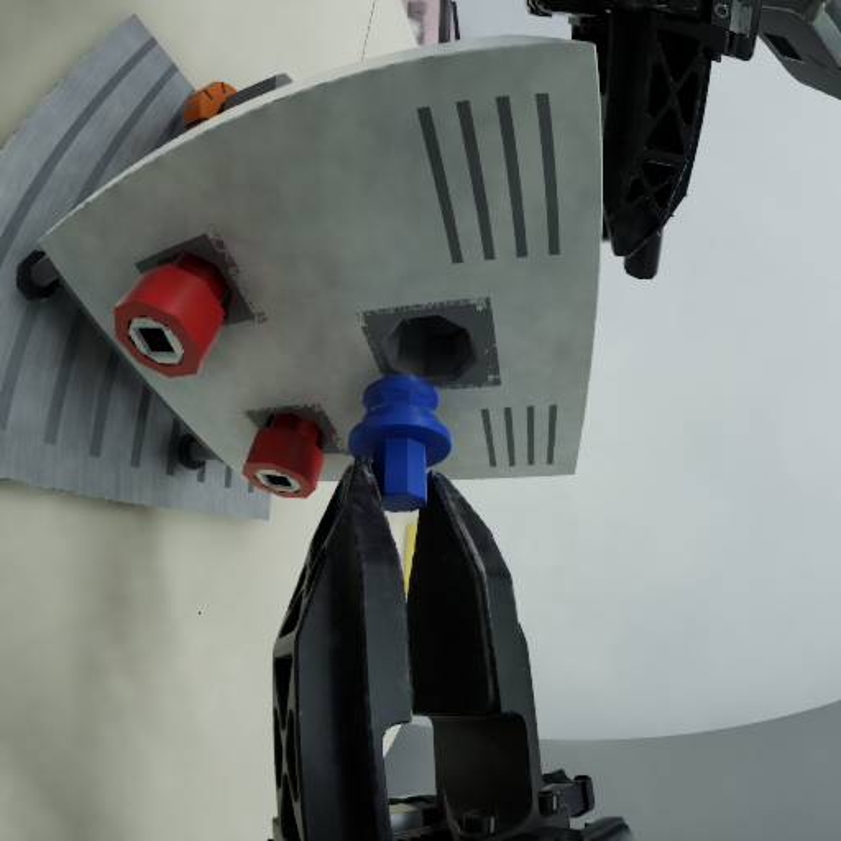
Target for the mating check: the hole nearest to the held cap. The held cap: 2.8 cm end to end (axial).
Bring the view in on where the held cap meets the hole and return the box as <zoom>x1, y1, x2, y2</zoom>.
<zoom>260, 220, 560, 520</zoom>
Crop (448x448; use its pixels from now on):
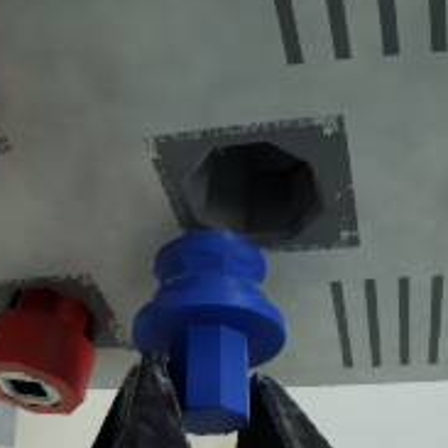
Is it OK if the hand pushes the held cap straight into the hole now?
Not yet. Tilt the held cap's rear end 7° left and 4° closer to the camera, pivoting on its leading end. Move the held cap 5.5 mm right and 11.1 mm closer to the camera. Then guide it straight in.
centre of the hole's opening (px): (254, 193)
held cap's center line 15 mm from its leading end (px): (209, 340)
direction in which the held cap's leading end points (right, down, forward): [-0.02, -0.85, 0.52]
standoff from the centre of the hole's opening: 4.4 mm
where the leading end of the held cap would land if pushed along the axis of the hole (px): (213, 236)
